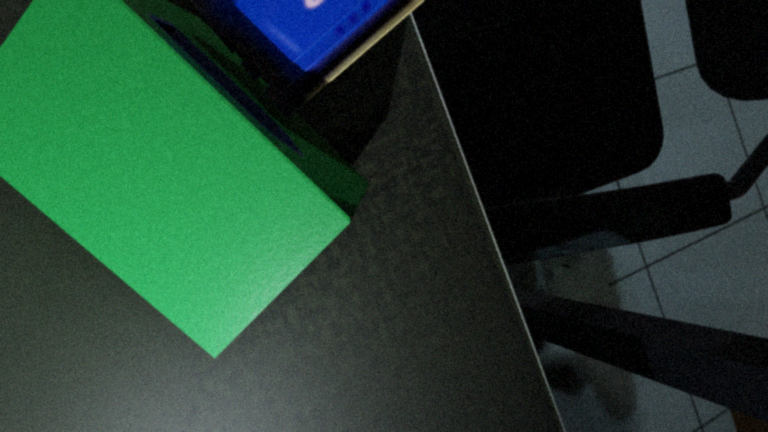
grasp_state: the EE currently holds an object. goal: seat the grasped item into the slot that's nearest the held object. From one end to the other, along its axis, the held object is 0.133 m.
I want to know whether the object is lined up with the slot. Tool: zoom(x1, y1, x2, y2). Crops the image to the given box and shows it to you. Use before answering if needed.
zoom(110, 0, 410, 300)
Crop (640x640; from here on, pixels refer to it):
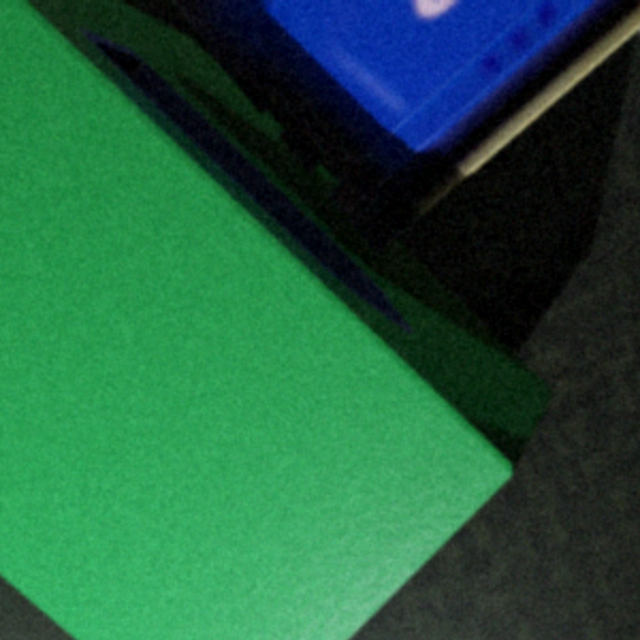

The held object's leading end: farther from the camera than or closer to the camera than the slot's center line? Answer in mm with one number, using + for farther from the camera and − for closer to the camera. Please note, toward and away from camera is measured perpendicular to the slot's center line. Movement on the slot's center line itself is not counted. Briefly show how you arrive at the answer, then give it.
Leading end at [276, 131], slot at [262, 189]
Gap along the axis ≈ 3.7 mm
Pushed straight in, it lands at [253, 158]
Its miss has a component of 18.6 px farther from the camera
Scale that way ≈ 1.9 px/mm
Offset = 18.6 / 1.9 = 9.8 mm
Answer: 9.8

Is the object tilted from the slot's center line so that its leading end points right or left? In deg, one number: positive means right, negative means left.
-7
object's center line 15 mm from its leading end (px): [381, 36]
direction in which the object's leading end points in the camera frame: [-0.78, 0.61, 0.15]
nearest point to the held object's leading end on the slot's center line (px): [286, 161]
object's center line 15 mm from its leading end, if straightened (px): [368, 21]
